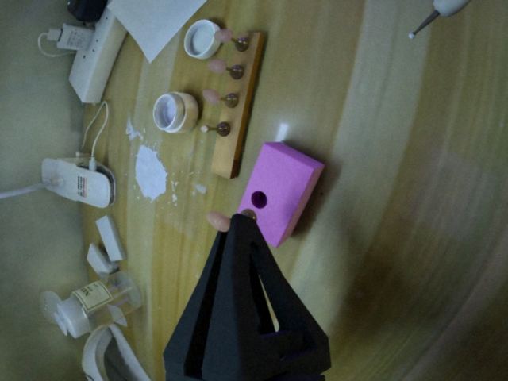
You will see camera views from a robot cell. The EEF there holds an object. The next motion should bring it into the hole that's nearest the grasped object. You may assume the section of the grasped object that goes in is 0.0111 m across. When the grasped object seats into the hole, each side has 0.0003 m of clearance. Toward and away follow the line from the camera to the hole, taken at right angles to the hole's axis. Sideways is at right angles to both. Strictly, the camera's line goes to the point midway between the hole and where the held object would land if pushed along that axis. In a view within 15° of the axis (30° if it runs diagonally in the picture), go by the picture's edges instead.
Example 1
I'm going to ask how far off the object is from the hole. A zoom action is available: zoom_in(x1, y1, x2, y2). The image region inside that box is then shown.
zoom_in(180, 140, 320, 280)
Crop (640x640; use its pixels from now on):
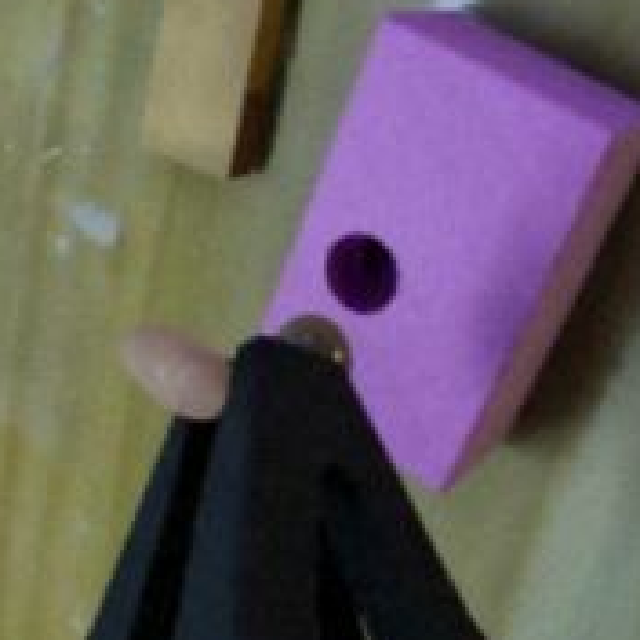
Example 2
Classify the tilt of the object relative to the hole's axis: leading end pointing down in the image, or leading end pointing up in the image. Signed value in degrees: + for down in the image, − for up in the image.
13
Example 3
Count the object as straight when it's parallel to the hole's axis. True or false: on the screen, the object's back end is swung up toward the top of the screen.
True
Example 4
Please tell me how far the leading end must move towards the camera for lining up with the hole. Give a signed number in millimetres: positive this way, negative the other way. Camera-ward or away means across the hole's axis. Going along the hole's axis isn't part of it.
-5
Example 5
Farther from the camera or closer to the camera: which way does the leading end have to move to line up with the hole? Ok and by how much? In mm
farther, 5 mm
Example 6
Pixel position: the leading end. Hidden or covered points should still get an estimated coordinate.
x=316, y=360
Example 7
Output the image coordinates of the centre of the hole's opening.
x=361, y=273
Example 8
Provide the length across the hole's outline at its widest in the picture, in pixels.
83 px
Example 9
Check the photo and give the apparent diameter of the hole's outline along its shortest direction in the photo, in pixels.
71 px
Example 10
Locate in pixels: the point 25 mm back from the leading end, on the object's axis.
x=172, y=374
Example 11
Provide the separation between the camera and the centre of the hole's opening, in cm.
17.1 cm
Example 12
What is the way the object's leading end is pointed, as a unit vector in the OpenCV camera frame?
[0.59, 0.03, 0.81]
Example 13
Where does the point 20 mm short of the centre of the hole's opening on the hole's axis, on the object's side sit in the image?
x=286, y=306
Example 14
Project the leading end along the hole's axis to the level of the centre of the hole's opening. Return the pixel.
x=411, y=309
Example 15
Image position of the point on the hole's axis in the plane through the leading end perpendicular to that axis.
x=260, y=317
